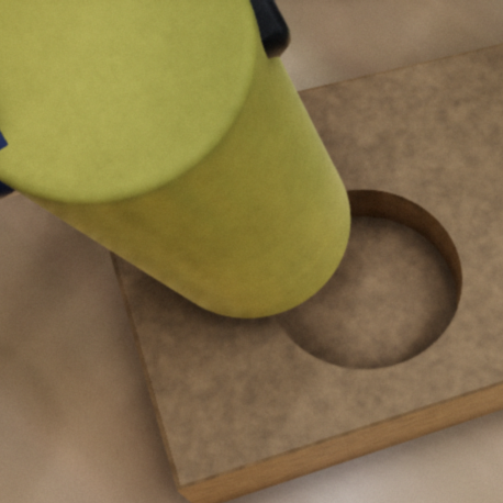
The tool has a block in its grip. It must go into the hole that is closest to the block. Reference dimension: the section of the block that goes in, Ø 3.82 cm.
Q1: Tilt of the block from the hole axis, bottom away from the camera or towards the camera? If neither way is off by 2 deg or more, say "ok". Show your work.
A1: Bottom at (253, 223)
50 mm back along its center line: (161, 124)
If it were straight, that would be at (215, 78)
The difference has a component of 36.7 px towards the camera
At about 6.11 px/mm, that's 36.7 / 6.11 = 6.0 mm
Its top leans asin(6.0 / 50) = 7° that way, so its bottom points away from the camera
Final answer: Away

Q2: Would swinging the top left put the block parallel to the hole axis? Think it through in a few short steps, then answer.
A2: Bottom at (253, 223)
50 mm back along its center line: (161, 124)
If it were straight, that would be at (215, 78)
The difference has a component of 59.3 px left
At about 7.23 px/mm, that's 59.3 / 7.23 = 8.2 mm
Its top leans asin(8.2 / 50) = 9° that way, so its bottom points right
Final answer: No

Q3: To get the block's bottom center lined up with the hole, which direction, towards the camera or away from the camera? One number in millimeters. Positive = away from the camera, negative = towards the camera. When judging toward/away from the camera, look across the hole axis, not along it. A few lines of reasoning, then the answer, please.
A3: Bottom at (253, 223), hole at (365, 276)
Gap along the axis ≈ 8.2 mm
Pushed straight in, it lands at (258, 240)
Its miss has a component of 47.9 px away from the camera
Scale that way ≈ 4.56 px/mm
Offset = 47.9 / 4.56 = 10.5 mm
Final answer: -10.5
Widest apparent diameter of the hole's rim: 197 px
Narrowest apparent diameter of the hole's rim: 179 px
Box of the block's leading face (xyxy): [155, 131, 351, 319]
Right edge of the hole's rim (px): (461, 265)
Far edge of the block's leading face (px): (239, 132)
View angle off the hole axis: 22 deg
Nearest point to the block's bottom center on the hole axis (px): (365, 261)
